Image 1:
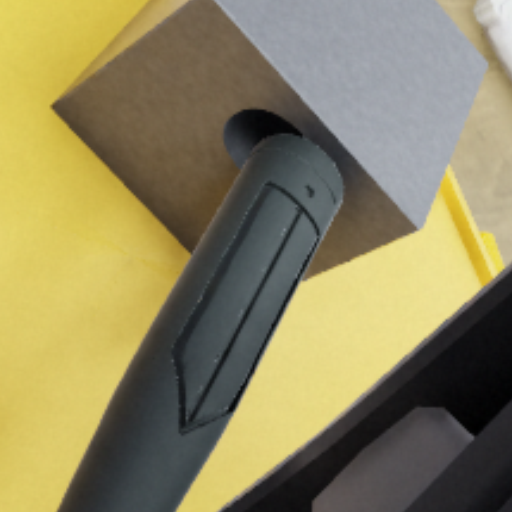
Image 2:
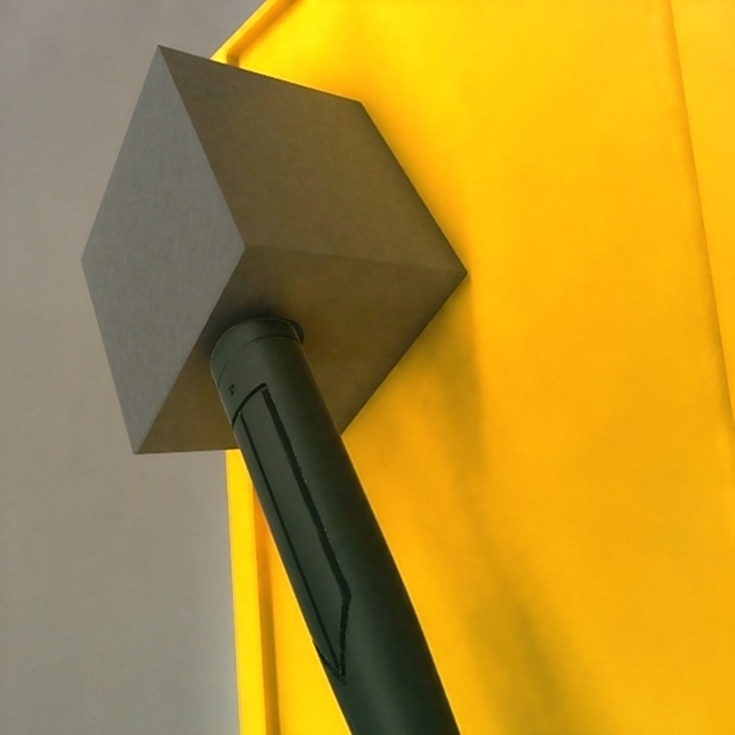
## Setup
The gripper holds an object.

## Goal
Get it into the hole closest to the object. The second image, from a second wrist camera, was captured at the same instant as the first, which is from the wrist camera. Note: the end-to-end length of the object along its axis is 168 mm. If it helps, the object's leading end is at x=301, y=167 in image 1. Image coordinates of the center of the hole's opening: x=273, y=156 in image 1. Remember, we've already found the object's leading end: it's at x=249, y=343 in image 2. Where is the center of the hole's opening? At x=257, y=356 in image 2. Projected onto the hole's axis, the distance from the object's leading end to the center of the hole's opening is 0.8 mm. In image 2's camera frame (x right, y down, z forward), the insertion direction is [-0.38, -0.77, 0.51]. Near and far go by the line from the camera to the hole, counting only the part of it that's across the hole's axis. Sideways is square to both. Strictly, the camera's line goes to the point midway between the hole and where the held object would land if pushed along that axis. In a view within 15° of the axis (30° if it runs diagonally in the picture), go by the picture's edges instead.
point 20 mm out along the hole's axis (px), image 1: x=230, y=226
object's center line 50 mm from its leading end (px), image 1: x=187, y=374
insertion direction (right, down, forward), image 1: [0.38, -0.55, 0.74]
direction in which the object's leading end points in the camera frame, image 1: [0.37, -0.55, 0.75]
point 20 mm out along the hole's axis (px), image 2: x=292, y=442
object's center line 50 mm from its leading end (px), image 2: x=349, y=594
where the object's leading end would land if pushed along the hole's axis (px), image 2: x=248, y=340
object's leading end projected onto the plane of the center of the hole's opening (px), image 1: x=303, y=165

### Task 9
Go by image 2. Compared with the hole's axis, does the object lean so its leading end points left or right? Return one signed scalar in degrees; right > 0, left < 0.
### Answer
0

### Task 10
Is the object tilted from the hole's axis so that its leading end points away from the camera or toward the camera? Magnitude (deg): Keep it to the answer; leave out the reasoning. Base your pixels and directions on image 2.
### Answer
0 degrees

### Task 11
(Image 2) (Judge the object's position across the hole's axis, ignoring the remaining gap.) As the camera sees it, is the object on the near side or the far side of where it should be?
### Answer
the near side

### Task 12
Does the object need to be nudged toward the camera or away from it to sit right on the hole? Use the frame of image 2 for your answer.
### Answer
Away from it

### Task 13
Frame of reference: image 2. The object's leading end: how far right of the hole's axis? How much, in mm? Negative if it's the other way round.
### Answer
0
